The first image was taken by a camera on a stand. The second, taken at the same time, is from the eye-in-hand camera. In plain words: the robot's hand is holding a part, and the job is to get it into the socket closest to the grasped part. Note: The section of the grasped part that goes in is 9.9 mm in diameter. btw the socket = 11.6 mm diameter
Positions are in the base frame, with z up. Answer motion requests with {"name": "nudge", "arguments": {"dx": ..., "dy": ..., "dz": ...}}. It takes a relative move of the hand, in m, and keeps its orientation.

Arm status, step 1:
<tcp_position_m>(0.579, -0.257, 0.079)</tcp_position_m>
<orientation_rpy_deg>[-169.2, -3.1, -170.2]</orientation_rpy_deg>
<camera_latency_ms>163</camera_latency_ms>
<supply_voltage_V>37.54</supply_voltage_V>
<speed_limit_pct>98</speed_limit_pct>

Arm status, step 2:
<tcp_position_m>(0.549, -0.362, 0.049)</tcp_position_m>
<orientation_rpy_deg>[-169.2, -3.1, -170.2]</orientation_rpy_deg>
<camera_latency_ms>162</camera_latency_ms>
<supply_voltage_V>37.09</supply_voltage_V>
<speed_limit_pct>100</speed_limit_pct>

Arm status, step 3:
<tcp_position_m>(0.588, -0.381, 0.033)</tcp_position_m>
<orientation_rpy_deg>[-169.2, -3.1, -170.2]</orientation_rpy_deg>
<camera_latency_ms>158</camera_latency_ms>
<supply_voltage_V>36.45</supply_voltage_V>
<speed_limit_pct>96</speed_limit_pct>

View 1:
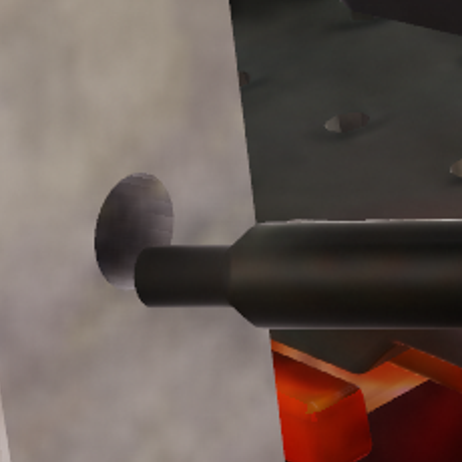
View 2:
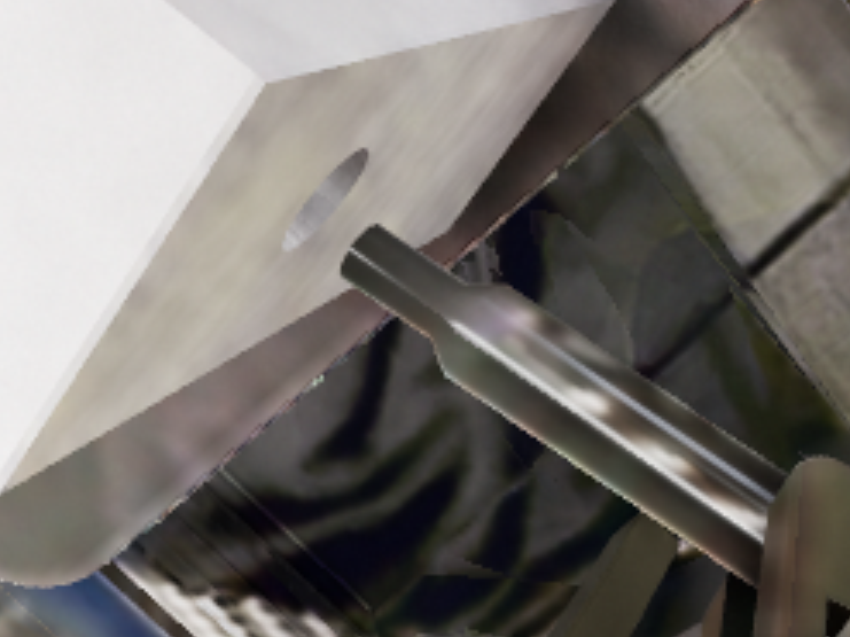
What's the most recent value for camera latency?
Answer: 158 ms

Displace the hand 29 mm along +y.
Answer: {"name": "nudge", "arguments": {"dx": 0.000, "dy": 0.029, "dz": 0.000}}
